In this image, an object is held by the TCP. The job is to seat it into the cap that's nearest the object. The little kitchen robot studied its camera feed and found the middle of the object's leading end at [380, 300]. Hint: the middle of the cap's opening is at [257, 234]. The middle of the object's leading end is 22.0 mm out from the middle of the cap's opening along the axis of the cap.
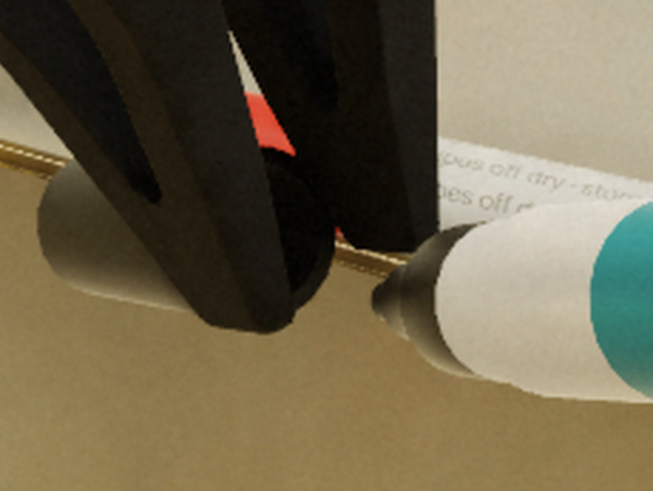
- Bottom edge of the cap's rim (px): [250, 307]

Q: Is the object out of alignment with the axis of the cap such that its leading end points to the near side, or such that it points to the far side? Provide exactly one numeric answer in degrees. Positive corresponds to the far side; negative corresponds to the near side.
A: 4.7

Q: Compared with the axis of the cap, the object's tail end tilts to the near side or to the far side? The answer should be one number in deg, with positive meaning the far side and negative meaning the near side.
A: -4.7

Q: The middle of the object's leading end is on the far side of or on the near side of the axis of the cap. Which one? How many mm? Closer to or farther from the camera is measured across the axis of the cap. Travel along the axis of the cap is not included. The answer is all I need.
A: Far side, 2.6 mm

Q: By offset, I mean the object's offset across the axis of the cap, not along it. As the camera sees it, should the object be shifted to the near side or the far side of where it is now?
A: the near side
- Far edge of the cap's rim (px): [321, 241]
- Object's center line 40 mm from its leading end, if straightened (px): [613, 327]
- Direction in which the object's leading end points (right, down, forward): [-0.38, 0.08, 0.92]
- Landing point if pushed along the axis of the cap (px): [275, 288]
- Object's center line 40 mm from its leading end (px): [580, 300]
